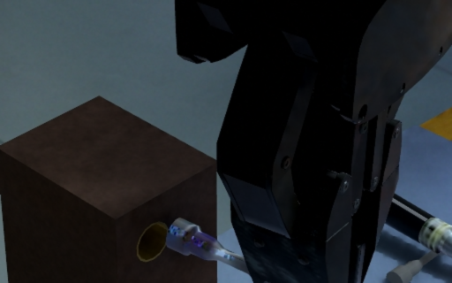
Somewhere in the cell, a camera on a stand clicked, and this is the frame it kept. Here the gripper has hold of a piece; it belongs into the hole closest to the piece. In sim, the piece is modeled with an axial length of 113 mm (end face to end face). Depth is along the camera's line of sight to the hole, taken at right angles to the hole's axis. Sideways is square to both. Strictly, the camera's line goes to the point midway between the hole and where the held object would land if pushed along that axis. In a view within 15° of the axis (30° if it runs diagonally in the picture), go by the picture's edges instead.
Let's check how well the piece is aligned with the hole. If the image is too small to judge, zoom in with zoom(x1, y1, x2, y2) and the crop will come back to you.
zoom(140, 133, 290, 283)
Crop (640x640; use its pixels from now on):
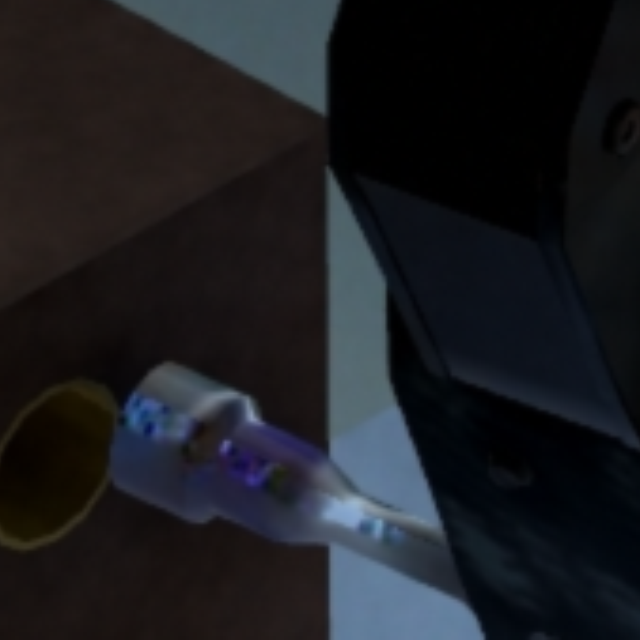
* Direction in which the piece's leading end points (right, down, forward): [-0.84, -0.35, 0.40]
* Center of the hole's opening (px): [53, 465]
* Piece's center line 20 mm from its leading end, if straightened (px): [335, 537]
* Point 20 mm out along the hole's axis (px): [239, 577]

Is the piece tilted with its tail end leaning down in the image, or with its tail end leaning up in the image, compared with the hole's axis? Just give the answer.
Up

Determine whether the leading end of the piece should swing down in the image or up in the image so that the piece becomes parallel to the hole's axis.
Up
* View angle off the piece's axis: 66°
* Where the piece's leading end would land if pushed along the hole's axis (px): [108, 403]

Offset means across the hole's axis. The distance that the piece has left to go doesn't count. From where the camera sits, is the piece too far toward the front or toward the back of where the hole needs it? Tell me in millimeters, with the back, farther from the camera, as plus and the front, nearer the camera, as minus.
+2 mm
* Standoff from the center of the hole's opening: 4 mm
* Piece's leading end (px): [147, 425]

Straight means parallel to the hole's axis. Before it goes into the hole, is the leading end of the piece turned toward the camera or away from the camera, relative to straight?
toward

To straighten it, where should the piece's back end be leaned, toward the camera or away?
It should be leaned toward the camera.
